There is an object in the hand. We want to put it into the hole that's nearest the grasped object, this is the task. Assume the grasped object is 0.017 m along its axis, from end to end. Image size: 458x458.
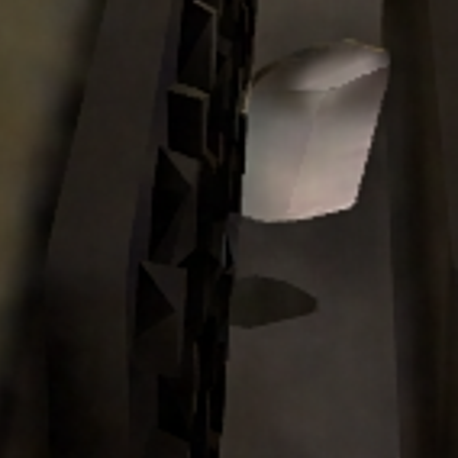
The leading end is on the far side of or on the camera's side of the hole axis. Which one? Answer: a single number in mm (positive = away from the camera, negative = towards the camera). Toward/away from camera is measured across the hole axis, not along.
-1.6

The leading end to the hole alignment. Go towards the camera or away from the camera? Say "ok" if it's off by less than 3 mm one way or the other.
ok
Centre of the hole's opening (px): (251, 301)
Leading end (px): (286, 210)

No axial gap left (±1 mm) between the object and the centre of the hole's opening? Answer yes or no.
No
